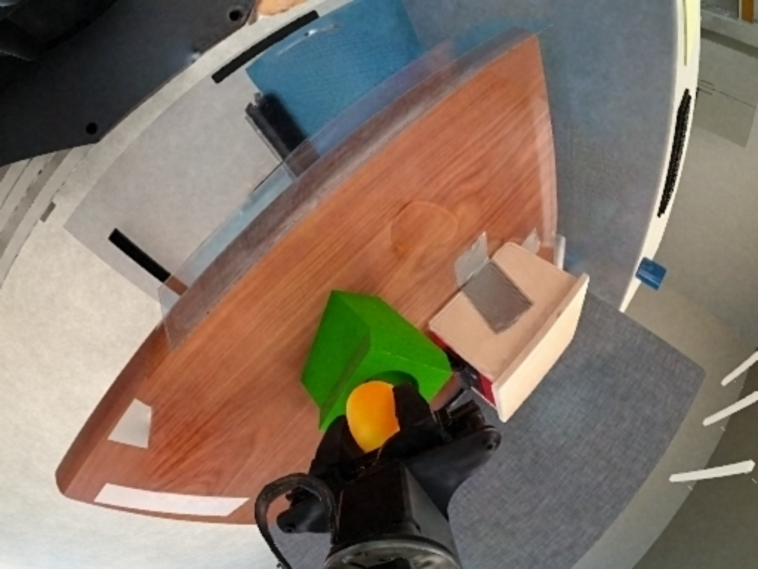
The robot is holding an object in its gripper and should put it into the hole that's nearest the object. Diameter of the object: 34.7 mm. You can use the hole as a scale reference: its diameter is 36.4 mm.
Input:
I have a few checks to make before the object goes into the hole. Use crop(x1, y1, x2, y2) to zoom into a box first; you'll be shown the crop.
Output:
crop(240, 330, 440, 530)
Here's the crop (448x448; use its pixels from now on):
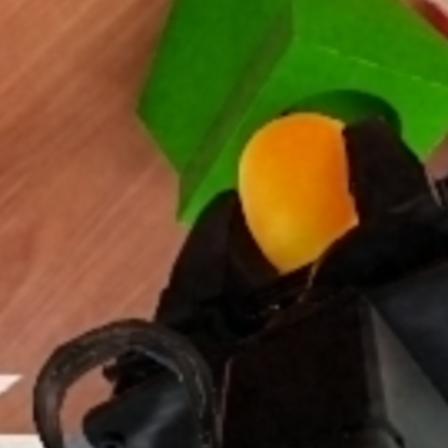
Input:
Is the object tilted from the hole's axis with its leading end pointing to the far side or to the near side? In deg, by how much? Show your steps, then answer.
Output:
If it were straight, the object would be seen about 50° from end-on
It's seen about 25° from end-on
Its back end leans 50 - 25 = 25° to the near side, so its leading end points to the far side
Final answer: 25° to the far side
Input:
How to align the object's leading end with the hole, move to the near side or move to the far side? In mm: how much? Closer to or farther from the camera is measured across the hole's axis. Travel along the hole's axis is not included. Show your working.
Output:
Leading end at (305, 173), hole at (337, 137)
Gap along the axis ≈ 11.1 mm
Pushed straight in, it lands at (302, 142)
Its miss has a component of 1.9 px to the far side
Scale that way ≈ 2.41 px/mm
Offset = 1.9 / 2.41 = 0.8 mm
Final answer: 0.8 mm to the near side
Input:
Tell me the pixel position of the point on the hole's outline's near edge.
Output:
(333, 90)
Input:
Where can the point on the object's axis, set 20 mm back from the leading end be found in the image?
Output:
(305, 207)
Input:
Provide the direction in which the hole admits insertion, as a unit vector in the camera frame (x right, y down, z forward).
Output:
[-0.07, -0.48, 0.87]
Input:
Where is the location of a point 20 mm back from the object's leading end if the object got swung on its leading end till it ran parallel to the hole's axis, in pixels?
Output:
(310, 233)
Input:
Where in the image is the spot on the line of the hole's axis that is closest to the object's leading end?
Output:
(341, 167)
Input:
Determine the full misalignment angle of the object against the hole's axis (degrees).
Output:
26
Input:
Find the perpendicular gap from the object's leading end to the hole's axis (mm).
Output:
9.5
